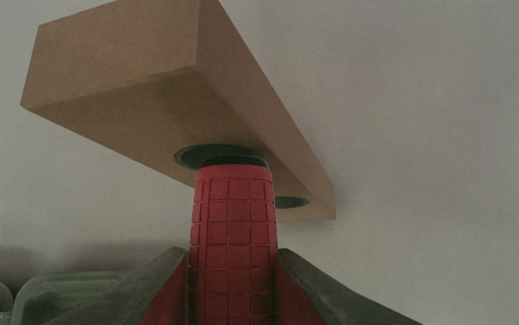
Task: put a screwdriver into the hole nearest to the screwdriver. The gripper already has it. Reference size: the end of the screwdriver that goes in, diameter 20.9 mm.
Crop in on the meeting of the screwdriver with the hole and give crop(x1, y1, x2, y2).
crop(120, 55, 390, 325)
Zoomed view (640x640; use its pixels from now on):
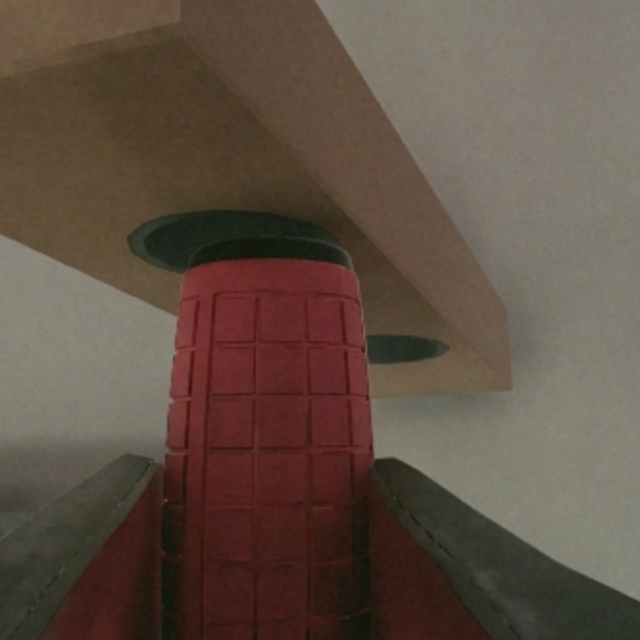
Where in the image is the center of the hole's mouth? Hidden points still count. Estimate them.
(235,249)
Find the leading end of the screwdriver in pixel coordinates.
(271,244)
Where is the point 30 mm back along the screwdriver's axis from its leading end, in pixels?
(269,527)
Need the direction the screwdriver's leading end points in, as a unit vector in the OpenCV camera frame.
[-0.01, -0.98, 0.20]
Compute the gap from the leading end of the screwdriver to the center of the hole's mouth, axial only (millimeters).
2.9 mm
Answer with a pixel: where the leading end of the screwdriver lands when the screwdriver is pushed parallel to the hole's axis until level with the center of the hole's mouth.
(271,219)
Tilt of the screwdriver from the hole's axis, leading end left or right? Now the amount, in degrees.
Left, 1.1°
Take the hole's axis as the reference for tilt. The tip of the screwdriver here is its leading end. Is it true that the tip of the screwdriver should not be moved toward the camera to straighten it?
Yes
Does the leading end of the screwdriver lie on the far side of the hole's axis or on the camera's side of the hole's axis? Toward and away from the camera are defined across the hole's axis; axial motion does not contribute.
Camera's side
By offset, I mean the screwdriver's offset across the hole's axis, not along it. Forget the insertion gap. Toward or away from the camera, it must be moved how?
Away from the camera
